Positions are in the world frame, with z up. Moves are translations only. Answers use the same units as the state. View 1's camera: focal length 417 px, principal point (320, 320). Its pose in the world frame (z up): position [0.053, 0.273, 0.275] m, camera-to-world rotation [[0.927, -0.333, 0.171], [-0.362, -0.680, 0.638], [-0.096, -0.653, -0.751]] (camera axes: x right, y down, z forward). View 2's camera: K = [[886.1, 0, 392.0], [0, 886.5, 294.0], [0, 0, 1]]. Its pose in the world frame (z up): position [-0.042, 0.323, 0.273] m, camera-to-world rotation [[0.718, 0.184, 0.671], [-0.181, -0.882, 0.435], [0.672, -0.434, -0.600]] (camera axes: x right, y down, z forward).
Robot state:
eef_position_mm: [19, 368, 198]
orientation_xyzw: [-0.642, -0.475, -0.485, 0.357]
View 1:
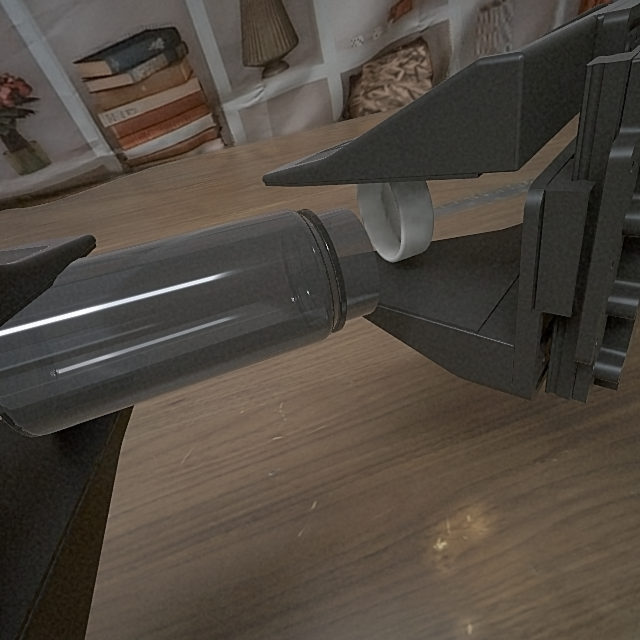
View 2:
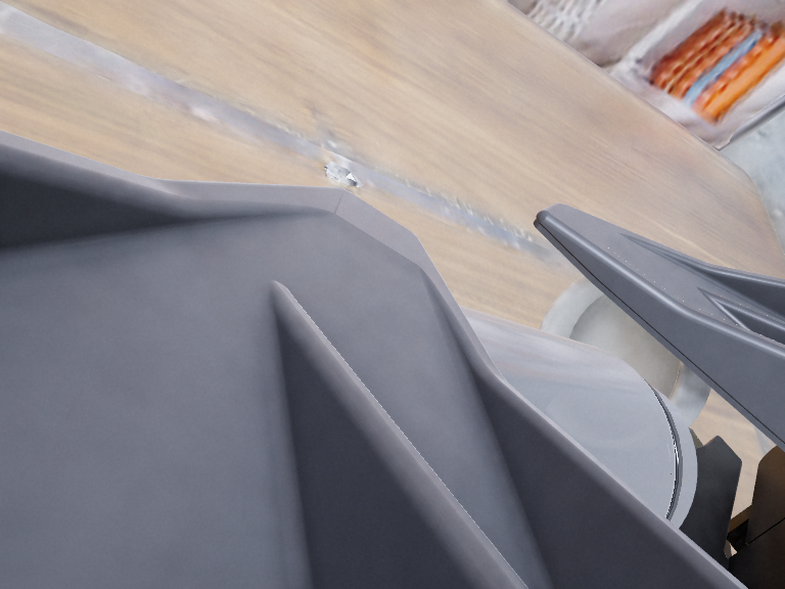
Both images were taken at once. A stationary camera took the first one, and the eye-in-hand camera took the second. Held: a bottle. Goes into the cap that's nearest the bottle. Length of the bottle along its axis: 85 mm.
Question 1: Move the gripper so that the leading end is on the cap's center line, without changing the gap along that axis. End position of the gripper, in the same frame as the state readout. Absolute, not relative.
[19, 393, 192]
